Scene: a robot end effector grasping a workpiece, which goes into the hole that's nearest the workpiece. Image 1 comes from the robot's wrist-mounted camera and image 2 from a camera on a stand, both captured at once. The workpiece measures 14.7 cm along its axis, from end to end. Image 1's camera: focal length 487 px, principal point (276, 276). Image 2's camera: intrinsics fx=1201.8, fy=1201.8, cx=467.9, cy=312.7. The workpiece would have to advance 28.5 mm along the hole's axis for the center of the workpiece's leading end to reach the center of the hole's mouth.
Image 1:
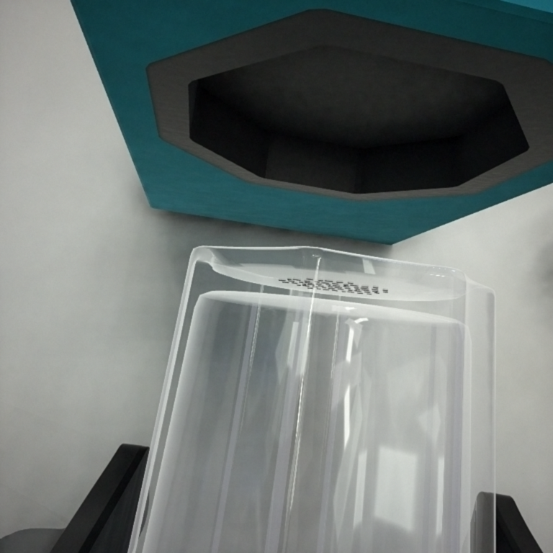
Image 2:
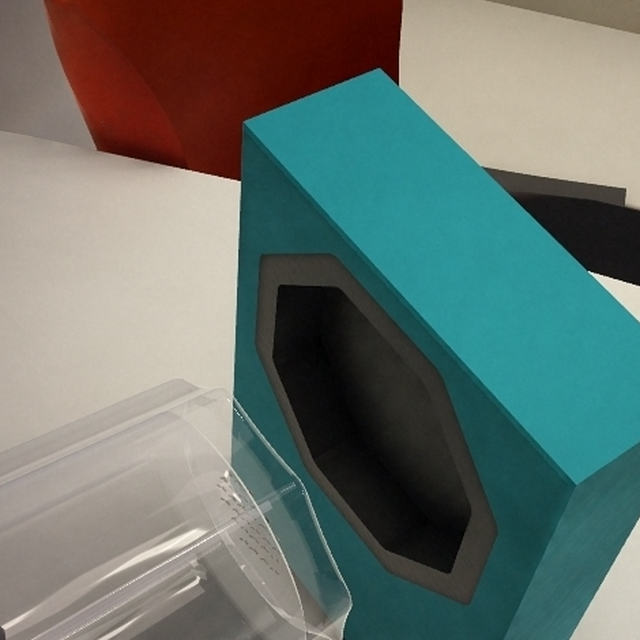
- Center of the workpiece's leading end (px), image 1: (334, 273)
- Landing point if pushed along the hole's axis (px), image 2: (366, 451)
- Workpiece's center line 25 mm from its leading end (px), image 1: (321, 382)
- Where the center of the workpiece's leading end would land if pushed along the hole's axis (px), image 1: (346, 155)

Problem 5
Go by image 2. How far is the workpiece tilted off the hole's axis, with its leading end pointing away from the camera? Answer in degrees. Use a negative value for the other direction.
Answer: 0
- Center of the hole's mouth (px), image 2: (363, 428)
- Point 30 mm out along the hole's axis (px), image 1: (331, 276)
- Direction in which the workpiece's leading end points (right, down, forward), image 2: [0.76, -0.42, 0.50]
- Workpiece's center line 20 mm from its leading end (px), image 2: (179, 562)
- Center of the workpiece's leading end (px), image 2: (260, 514)
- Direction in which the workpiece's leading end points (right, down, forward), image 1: [0.12, -0.99, 0.10]

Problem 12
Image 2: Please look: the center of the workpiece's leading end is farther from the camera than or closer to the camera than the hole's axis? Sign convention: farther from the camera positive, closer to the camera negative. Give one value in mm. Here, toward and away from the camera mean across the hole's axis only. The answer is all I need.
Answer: +5

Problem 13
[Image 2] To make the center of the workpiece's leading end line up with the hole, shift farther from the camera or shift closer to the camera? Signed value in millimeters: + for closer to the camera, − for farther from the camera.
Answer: +5
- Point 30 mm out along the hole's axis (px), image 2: (249, 493)

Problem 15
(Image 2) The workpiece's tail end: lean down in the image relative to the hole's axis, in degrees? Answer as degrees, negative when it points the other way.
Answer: 0
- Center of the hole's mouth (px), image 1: (346, 143)
